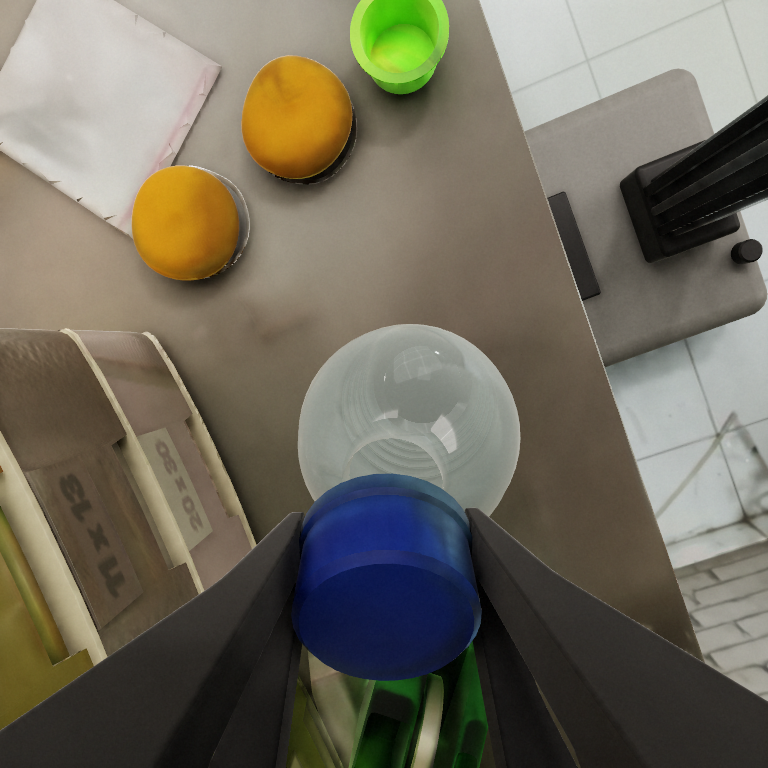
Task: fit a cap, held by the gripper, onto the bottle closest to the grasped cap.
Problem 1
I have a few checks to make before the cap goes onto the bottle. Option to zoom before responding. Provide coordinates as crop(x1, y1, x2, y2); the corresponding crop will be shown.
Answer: crop(260, 400, 550, 690)
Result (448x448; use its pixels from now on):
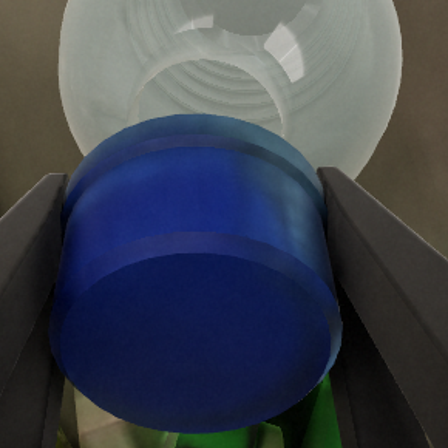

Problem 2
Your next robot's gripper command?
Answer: Tilt the cap's tail end 11 deg to the left and 21 deg nearer to the camera, pivoting on its leading end. Shift the cap 3.6 mm nearer to the camera. Then push it straight on.
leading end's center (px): (194, 219)
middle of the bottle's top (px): (204, 137)
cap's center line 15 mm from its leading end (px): (195, 313)
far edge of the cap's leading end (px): (162, 307)
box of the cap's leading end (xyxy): [63, 113, 326, 309]
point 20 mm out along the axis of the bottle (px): (192, 178)
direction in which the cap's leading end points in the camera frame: [0.00, -0.47, 0.88]
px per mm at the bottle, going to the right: 6.1
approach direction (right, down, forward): [0.10, -0.09, 0.99]
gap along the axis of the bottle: 24.9 mm
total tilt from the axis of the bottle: 24 deg
